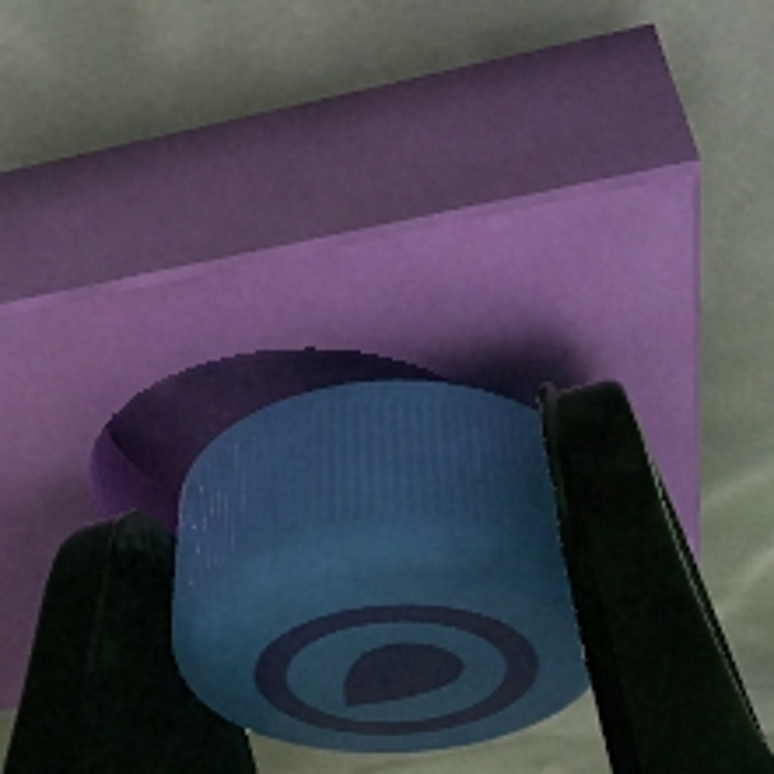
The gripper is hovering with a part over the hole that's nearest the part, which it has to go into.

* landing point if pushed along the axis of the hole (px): (385, 483)
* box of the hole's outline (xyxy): [89, 348, 516, 595]
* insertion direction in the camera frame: [-0.02, -0.79, 0.61]
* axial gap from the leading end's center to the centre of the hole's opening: 3.1 mm
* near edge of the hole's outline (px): (291, 348)
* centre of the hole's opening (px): (304, 489)
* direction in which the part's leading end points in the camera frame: [-0.01, -0.78, 0.63]
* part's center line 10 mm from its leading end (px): (393, 626)
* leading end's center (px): (387, 515)
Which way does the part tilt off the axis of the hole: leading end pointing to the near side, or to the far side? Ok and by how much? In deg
far side, 1.1 deg
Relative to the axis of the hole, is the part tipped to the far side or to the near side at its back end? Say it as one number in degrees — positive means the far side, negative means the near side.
-1.1
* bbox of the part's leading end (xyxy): [181, 380, 594, 617]
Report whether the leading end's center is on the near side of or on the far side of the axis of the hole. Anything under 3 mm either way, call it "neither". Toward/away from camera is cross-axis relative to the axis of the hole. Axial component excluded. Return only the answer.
neither
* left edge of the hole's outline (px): (91, 498)
